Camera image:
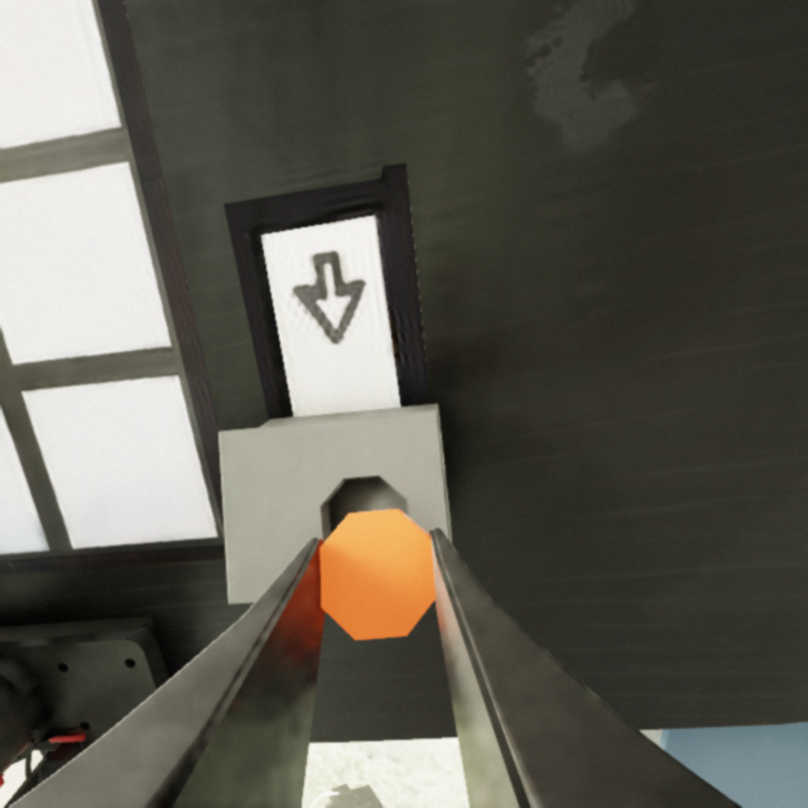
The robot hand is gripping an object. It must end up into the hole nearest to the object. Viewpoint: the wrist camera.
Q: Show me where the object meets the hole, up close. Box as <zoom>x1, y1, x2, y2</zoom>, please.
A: <zoom>310, 430, 550, 670</zoom>
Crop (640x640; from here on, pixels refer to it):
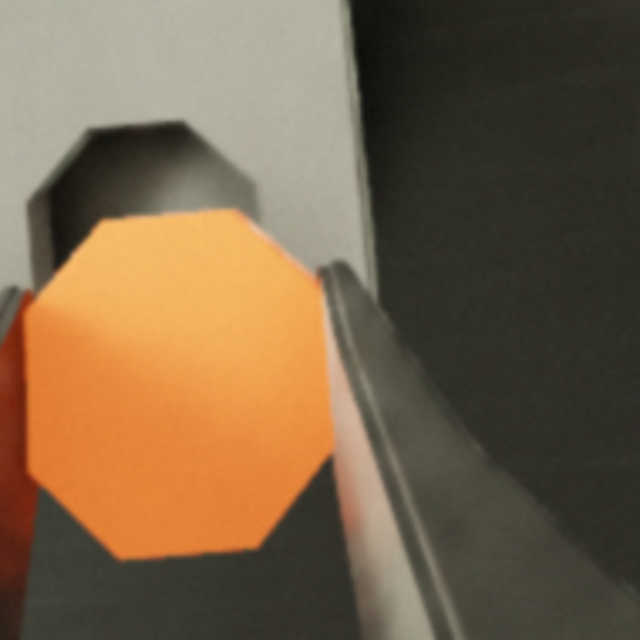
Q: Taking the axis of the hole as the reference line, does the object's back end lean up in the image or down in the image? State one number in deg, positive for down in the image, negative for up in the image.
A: -9.0
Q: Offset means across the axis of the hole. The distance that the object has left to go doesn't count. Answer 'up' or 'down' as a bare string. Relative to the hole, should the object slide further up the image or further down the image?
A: up
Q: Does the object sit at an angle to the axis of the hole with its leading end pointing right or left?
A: Left
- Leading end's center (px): (191, 352)
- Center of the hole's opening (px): (144, 242)
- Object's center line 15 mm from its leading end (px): (180, 372)
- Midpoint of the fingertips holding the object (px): (166, 298)
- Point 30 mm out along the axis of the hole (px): (98, 294)
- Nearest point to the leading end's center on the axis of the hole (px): (91, 302)
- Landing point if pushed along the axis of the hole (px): (224, 281)
